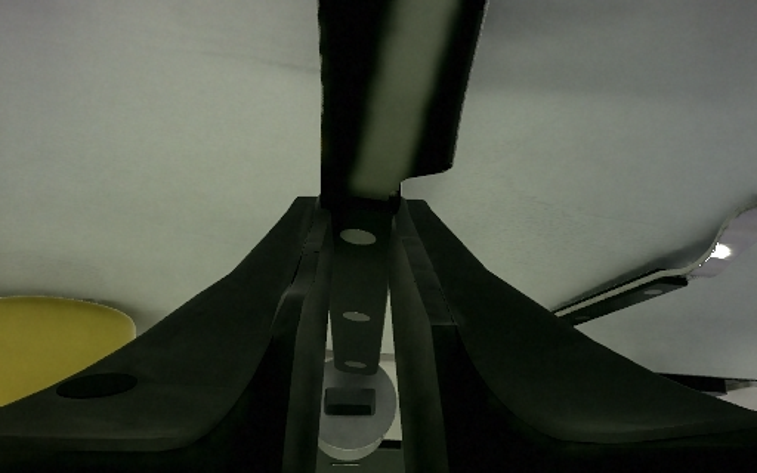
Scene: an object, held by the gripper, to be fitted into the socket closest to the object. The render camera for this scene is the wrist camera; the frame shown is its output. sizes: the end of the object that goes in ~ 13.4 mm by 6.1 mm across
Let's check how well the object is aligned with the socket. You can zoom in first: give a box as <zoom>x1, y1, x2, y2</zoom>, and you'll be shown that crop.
<zoom>270, 260, 430, 420</zoom>
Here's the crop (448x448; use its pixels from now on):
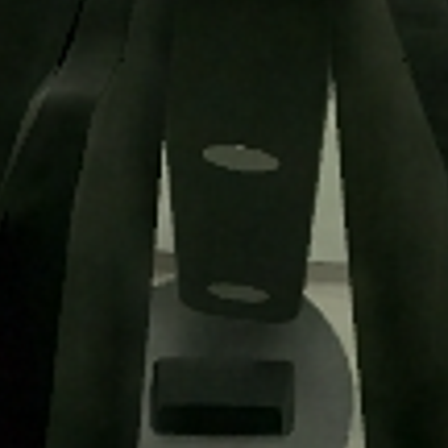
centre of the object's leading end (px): (241, 297)
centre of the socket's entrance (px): (223, 396)
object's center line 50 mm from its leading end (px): (247, 157)
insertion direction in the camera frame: [-0.05, 0.35, 0.94]
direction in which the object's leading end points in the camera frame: [-0.04, 0.40, 0.91]
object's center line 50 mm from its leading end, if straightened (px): (253, 189)
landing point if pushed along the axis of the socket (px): (241, 299)
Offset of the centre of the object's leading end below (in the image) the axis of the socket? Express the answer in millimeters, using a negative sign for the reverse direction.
-10.6
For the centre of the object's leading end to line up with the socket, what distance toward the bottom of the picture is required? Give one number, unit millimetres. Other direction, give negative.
10.6
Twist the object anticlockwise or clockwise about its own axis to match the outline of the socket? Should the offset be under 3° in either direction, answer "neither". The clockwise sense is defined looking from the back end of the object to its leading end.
anticlockwise
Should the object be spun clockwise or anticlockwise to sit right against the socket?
anticlockwise
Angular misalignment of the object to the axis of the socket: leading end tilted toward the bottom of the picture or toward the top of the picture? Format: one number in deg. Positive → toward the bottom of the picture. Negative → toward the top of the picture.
3
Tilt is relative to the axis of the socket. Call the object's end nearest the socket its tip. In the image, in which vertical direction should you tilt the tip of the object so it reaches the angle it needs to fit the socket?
Up
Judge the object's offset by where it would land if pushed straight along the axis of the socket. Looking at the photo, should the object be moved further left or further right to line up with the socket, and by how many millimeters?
Further left, 1.9 mm
